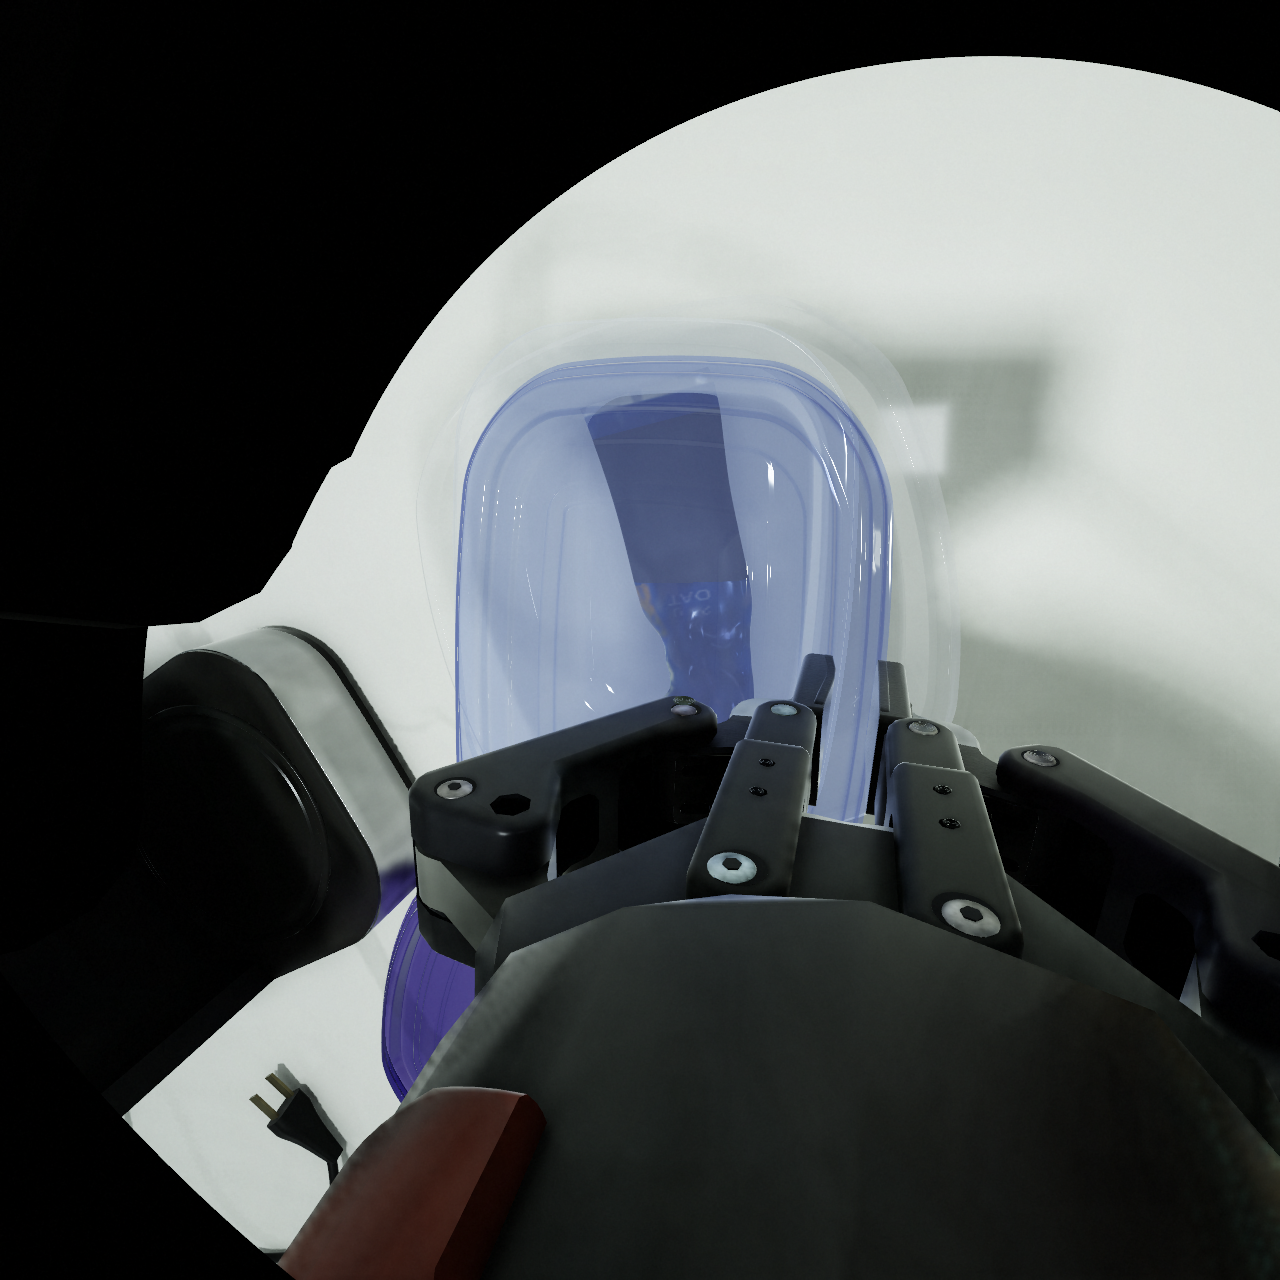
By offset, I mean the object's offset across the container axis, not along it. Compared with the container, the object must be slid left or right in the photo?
Left

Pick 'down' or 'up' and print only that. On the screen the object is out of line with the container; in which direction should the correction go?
up

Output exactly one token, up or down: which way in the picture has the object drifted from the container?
down

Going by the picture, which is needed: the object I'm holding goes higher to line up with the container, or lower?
higher

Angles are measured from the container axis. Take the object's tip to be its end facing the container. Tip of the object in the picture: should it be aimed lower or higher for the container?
higher

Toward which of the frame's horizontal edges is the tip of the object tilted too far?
Toward the bottom edge

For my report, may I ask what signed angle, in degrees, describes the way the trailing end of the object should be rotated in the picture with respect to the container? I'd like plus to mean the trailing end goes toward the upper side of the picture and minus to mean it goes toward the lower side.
-4°

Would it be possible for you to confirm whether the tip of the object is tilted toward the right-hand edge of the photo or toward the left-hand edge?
It is tilted toward the right-hand edge.

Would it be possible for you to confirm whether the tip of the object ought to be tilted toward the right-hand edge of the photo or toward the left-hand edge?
It ought to be tilted toward the left-hand edge.
